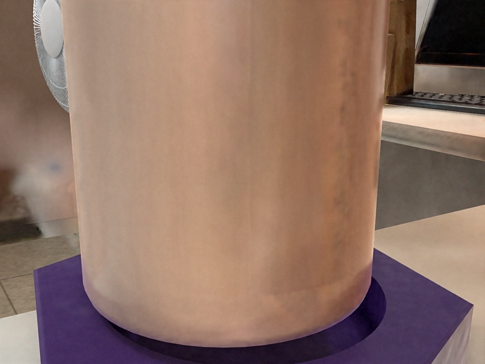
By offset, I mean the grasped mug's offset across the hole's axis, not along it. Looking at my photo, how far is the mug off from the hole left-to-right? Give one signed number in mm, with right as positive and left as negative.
-4.4 mm
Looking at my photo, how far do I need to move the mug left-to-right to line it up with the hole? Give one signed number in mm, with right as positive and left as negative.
+4.4 mm
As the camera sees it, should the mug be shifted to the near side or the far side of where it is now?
the far side
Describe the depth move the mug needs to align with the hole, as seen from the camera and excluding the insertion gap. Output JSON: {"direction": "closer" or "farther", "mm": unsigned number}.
{"direction": "farther", "mm": 4.1}
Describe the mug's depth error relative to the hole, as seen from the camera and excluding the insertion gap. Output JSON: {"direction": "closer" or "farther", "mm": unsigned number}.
{"direction": "closer", "mm": 4.1}
